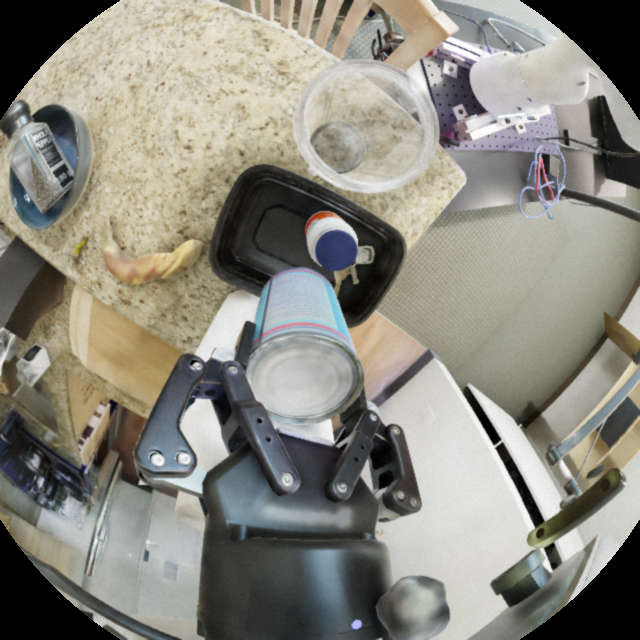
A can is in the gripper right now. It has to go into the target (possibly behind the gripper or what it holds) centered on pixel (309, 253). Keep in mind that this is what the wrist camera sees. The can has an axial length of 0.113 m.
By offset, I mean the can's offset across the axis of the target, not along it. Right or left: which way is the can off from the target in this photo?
It's off to the left.
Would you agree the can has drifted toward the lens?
No
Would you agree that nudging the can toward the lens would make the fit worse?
No
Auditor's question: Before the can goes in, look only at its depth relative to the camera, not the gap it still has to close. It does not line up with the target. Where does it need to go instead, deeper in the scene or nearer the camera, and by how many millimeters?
Nearer the camera, 26.0 mm
